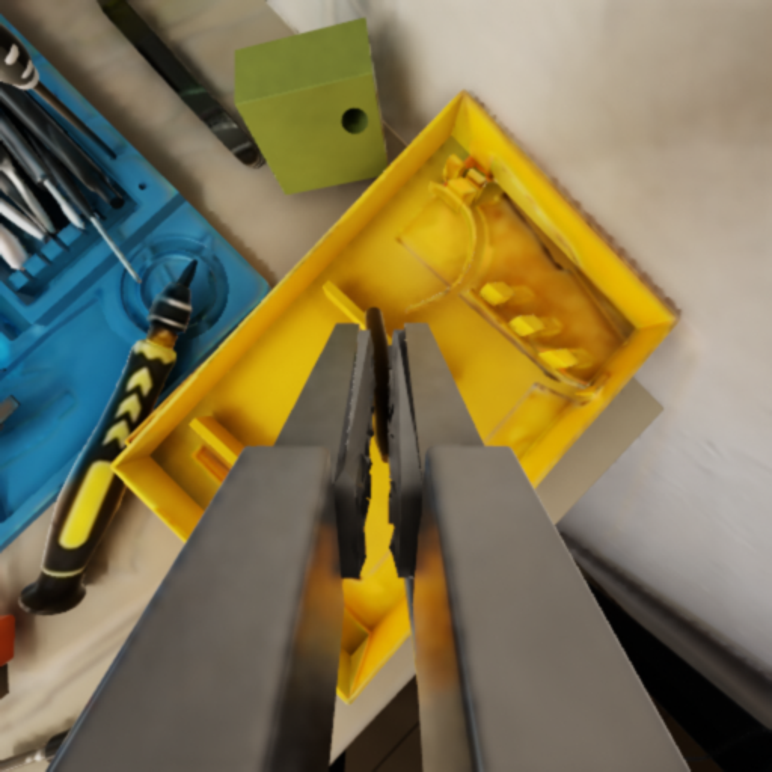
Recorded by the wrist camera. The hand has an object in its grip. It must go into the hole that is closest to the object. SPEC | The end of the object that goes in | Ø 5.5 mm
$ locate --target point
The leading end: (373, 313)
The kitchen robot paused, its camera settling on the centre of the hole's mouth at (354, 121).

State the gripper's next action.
Tilt the object's rear end 26.1° away from the camera, pivoting on its leading end. Shift the object 3.0 mm away from the camera. Then push it straight in.
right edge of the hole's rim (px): (368, 120)
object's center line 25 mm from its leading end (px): (383, 386)
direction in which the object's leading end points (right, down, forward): [-0.11, -0.76, 0.64]
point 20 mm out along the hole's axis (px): (360, 174)
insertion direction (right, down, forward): [-0.10, -0.97, 0.24]
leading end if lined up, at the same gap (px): (374, 318)
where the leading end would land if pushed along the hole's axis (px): (353, 112)
